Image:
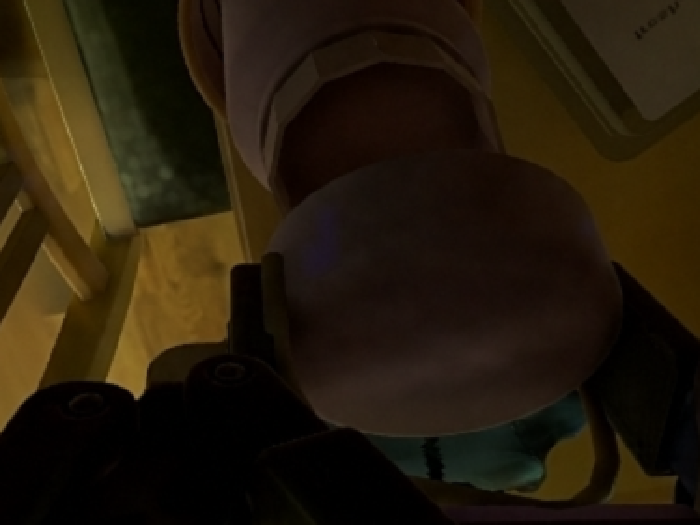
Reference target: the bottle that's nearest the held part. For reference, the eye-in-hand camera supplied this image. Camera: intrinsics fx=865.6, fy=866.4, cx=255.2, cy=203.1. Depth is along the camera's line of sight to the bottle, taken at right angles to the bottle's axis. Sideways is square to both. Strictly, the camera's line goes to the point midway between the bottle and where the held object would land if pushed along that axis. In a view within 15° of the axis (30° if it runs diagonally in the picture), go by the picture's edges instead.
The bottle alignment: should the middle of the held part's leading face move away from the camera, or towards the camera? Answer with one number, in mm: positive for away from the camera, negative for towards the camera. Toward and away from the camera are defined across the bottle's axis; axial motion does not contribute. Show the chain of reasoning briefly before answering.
Leading end at (425, 266), bottle at (386, 168)
Gap along the axis ≈ 41.1 mm
Pushed straight on, it lands at (384, 167)
Its miss has a component of 2.2 px towards the camera
Scale that way ≈ 3.96 px/mm
Offset = 2.2 / 3.96 = 0.6 mm
Answer: 0.6

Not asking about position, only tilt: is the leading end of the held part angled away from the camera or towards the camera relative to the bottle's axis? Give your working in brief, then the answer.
Leading end at (425, 266)
30 mm back along its center line: (456, 416)
If it were straight, that would be at (469, 374)
The difference has a component of 42.8 px away from the camera
At about 4.93 px/mm, that's 42.8 / 4.93 = 8.7 mm
Its back end leans asin(8.7 / 30) = 17° that way, so its leading end points towards the camera
Answer: Towards

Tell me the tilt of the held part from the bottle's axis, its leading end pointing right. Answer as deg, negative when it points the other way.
8
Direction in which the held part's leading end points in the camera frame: [-0.03, -0.73, 0.68]
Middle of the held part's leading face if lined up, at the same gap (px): (427, 268)
